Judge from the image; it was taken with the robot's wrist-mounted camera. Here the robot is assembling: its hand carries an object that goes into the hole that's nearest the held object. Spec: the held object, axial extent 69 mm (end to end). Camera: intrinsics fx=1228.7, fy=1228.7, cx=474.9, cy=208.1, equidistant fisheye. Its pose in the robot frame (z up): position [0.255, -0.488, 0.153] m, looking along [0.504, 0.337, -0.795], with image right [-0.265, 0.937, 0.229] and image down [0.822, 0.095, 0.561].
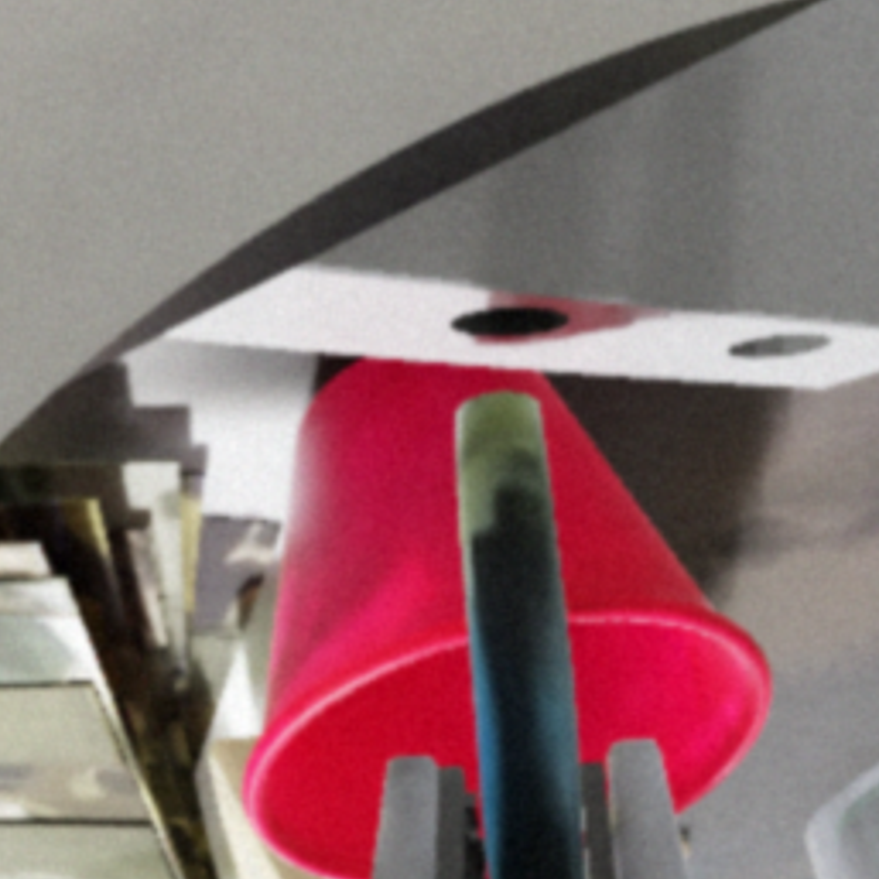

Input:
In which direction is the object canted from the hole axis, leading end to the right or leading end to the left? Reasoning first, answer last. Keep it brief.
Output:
Leading end at (497, 411)
30 mm back along its center line: (522, 680)
If it were straight, that would be at (505, 689)
The difference has a component of 17.5 px to the right
At about 9.89 px/mm, that's 17.5 / 9.89 = 1.8 mm
Its tail end leans asin(1.8 / 30) = 3° that way, so its leading end points to the left
Answer: left

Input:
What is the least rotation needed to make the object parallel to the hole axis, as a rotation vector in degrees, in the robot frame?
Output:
[-2, 17, 2]

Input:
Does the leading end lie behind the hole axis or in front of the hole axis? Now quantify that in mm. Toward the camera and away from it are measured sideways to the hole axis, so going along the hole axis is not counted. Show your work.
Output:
Leading end at (497, 411), hole at (509, 322)
Gap along the axis ≈ 8.6 mm
Pushed straight in, it lands at (495, 334)
Its miss has a component of 11.4 px away from the viewer
Scale that way ≈ 2.2 px/mm
Offset = 11.4 / 2.2 = 5.2 mm
Answer: 5.2 mm behind

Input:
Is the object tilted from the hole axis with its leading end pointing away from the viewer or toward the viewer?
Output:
away

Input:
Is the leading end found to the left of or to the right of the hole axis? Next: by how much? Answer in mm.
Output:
1.6 mm left

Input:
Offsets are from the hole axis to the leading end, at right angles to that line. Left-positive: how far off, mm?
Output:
1.6 mm
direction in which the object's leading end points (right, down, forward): [-0.07, -0.80, 0.59]
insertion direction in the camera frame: [-0.02, -0.94, 0.33]
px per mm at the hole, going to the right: 9.4
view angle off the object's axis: 63°
